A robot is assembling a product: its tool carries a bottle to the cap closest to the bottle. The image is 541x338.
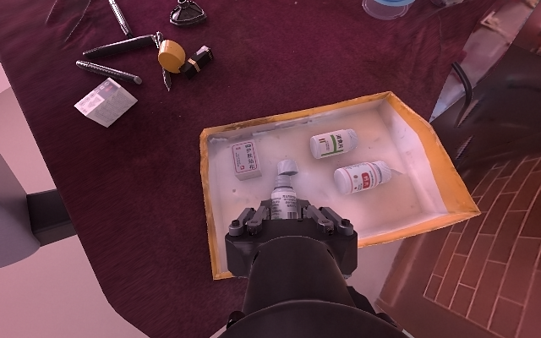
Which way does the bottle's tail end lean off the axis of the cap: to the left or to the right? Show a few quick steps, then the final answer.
Leading end at [283, 177]
50 mm back along its center line: [284, 213]
If it were straight, that would be at [288, 213]
The difference has a component of 4.3 px to the left
At about 0.75 px/mm, that's 4.3 / 0.75 = 5.7 mm
Its tail end leans asin(5.7 / 50) = 7° that way, so its leading end points to the right
So: left
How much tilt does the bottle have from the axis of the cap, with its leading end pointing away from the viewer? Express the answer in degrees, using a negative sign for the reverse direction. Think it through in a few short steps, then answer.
If it were straight, the bottle would be seen about 76° from end-on
It's seen about 72° from end-on
Its tail end leans 76 - 72 = 4° toward the viewer, so its leading end points away from the viewer
So: 4
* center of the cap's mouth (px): [288, 173]
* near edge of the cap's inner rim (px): [288, 171]
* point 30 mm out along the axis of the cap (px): [292, 194]
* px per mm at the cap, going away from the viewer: 0.2
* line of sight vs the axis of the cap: 76°
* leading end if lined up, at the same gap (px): [288, 175]
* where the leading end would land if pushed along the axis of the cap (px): [282, 175]
